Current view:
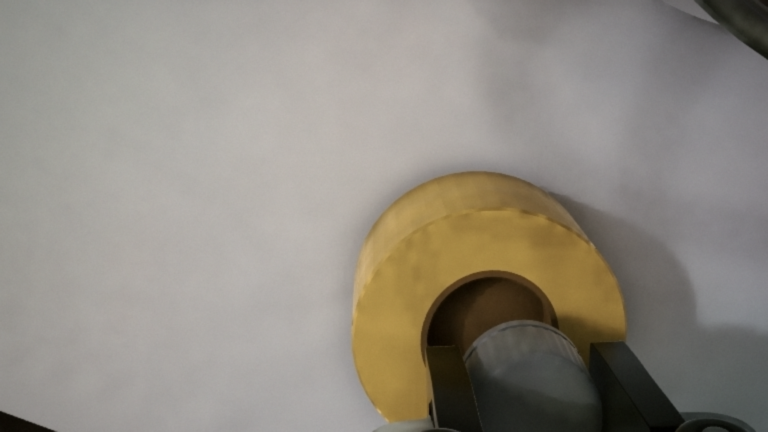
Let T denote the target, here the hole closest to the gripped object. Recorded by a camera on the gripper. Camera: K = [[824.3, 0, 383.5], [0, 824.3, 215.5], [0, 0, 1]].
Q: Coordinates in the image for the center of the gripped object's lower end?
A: (520, 386)

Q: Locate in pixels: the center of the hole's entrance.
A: (489, 340)

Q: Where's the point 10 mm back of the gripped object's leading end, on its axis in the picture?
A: (528, 408)

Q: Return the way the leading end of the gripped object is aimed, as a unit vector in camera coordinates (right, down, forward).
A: [0.00, -0.24, 0.97]

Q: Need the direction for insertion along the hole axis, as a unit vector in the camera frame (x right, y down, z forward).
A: [-0.02, -0.30, 0.95]

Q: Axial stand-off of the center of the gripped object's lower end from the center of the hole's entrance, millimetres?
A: 15.2 mm

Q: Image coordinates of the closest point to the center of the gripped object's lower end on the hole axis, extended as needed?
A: (499, 372)

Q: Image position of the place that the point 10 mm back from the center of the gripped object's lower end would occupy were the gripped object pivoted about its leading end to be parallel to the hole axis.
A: (529, 411)

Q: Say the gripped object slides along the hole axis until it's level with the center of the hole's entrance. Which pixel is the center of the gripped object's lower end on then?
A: (508, 352)

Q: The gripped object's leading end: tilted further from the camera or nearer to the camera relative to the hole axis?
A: Further

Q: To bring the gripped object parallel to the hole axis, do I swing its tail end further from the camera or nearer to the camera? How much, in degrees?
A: 4° further

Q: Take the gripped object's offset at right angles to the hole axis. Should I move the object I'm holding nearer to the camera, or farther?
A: I should move it nearer.

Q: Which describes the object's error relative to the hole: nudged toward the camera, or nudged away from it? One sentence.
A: It's nudged away from the camera.
